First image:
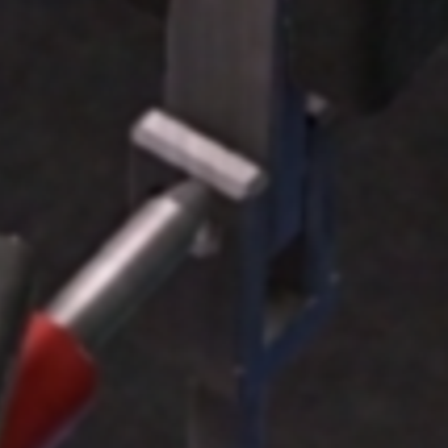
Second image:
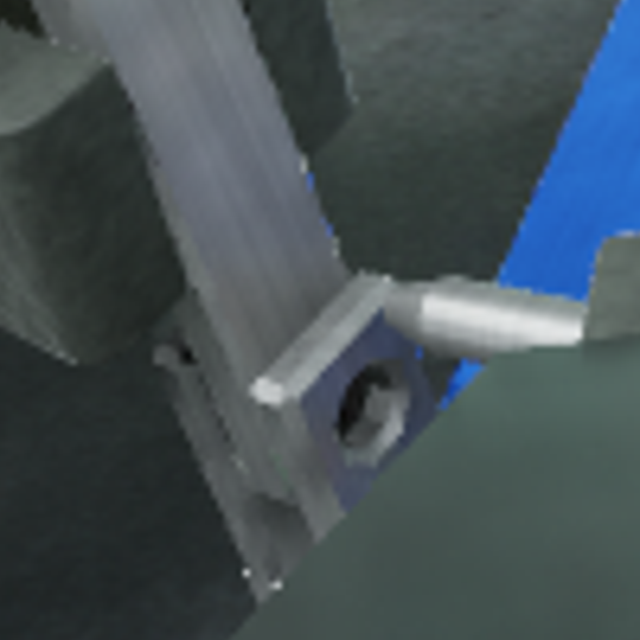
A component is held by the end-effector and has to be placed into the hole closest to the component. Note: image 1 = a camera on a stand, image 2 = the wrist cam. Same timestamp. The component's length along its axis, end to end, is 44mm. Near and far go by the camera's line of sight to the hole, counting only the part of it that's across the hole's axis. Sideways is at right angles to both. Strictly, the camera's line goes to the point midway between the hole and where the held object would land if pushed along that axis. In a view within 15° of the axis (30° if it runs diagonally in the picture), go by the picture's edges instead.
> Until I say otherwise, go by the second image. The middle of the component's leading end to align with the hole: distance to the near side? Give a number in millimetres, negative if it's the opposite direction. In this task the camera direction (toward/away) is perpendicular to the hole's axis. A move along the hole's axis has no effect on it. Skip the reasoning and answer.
-4

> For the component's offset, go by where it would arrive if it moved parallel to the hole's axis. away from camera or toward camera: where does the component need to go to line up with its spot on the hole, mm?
away from camera, 4 mm
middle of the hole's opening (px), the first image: (185, 218)
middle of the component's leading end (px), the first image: (202, 191)
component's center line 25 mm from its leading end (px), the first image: (18, 382)
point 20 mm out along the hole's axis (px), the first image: (28, 371)
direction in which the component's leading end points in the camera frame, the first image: [0.61, -0.61, 0.51]
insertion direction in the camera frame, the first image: [0.65, -0.61, 0.45]
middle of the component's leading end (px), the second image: (393, 305)
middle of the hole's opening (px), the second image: (372, 410)
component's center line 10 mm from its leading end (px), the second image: (516, 330)
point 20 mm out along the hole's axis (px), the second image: (616, 494)
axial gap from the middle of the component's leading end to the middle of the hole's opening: 2 mm
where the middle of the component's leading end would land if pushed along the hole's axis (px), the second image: (371, 298)
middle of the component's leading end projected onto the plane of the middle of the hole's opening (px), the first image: (217, 176)
